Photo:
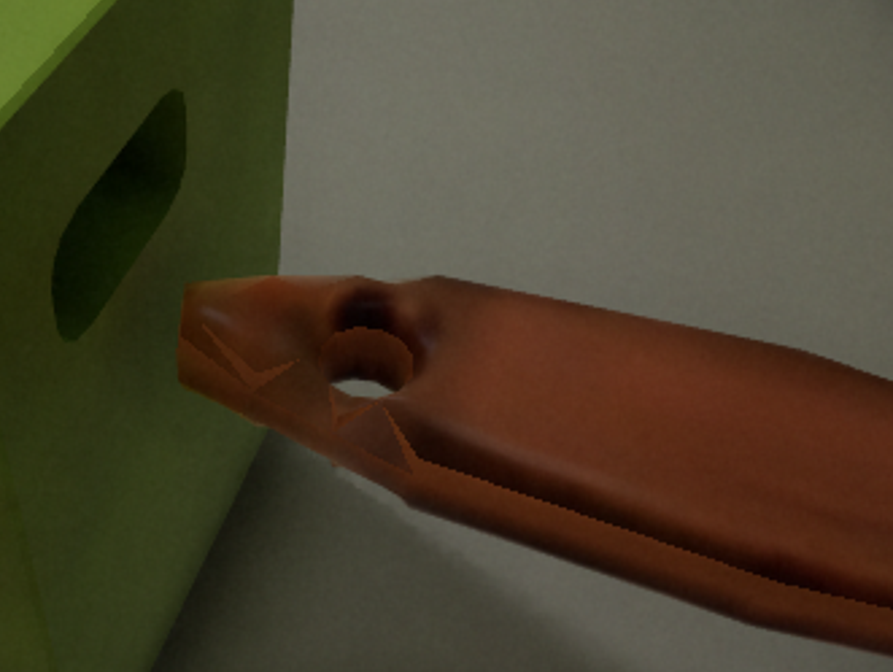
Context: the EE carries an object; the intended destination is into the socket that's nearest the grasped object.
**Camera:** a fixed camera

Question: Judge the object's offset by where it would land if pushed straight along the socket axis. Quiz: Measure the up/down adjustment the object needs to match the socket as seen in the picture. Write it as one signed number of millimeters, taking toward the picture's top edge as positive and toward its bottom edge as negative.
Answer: +6.7 mm
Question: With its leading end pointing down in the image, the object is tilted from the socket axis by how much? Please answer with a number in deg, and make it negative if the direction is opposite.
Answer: 0
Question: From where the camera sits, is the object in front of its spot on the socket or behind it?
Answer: behind
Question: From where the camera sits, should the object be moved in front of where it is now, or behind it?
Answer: in front
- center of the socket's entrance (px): (126, 211)
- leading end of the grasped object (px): (175, 311)
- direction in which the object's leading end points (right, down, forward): [-0.96, -0.29, 0.00]
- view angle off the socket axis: 70°
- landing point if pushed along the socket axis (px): (138, 300)
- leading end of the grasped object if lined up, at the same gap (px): (167, 224)
